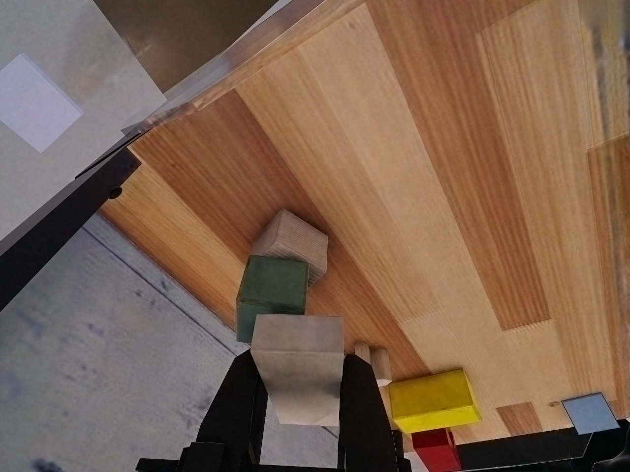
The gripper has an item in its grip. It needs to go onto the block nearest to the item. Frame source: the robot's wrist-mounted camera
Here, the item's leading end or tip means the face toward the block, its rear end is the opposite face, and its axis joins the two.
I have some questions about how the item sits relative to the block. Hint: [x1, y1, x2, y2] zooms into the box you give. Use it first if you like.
[190, 200, 450, 460]
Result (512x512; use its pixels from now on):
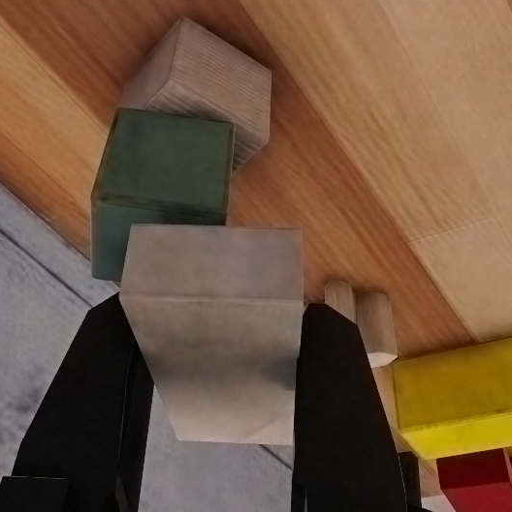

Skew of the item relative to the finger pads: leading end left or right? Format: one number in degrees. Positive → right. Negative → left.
0

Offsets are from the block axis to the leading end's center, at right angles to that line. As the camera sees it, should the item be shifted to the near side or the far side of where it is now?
the near side

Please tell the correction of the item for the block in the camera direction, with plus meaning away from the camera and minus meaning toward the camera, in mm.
-11.6 mm

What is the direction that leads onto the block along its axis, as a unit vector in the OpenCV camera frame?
[0.05, -0.63, 0.78]

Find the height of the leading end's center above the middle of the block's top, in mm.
8.5

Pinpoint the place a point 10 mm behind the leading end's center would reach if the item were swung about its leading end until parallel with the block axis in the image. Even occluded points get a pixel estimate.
(225, 367)

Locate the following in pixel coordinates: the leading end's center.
(229, 323)

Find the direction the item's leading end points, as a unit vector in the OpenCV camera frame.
[0.05, -0.75, 0.66]

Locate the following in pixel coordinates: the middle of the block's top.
(154, 250)

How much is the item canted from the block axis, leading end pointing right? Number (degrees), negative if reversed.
-1

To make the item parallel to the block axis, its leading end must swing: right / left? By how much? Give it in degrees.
1 degree right

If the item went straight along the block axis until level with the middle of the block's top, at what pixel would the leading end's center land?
(231, 289)

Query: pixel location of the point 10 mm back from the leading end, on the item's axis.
(226, 370)

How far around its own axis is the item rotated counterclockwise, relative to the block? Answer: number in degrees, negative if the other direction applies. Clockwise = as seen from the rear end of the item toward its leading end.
9

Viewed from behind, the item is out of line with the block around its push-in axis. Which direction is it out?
Counterclockwise

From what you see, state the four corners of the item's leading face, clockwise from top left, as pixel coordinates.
(131, 221), (302, 226), (292, 389), (183, 384)

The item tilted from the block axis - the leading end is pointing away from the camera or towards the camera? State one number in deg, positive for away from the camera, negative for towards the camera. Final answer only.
-10
